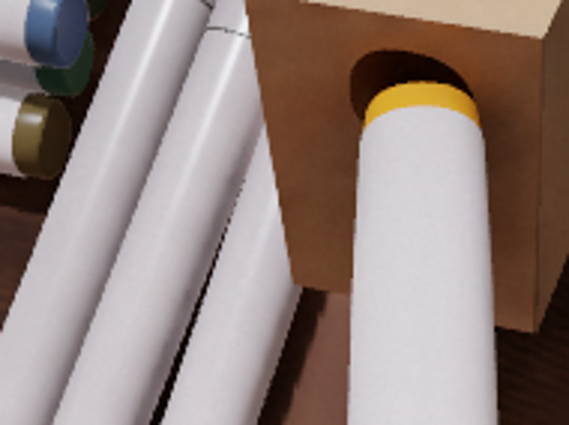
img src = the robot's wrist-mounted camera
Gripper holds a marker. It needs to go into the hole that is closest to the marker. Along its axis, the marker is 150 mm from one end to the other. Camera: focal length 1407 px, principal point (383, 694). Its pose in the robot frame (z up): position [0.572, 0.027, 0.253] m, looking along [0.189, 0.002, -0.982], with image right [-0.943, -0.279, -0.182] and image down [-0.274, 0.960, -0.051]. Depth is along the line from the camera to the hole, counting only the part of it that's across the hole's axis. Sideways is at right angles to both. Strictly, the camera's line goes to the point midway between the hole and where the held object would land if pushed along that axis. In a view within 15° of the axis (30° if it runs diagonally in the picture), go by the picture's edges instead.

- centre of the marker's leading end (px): (421, 121)
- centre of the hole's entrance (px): (412, 103)
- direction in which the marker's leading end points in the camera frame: [0.01, -0.87, 0.49]
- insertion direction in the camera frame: [0.33, -0.83, 0.45]
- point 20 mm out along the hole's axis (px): (358, 211)
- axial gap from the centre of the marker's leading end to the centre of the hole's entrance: 2.8 mm
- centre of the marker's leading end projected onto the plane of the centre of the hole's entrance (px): (429, 107)
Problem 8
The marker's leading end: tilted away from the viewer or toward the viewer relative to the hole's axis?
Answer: away
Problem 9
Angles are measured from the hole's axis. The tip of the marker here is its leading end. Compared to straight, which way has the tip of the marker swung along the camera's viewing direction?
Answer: Away from the camera
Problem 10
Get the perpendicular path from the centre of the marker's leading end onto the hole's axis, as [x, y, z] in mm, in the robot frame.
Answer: [2.2, 0.0, 0.1]
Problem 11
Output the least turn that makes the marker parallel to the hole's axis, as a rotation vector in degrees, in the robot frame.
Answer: [-1, 8, -17]
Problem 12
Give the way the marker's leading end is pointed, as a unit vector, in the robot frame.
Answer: [0.32, -0.84, -0.44]
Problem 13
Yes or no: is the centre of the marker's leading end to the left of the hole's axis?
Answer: no
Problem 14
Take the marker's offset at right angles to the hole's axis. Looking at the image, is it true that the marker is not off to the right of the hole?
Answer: No
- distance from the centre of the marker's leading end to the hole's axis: 2.2 mm
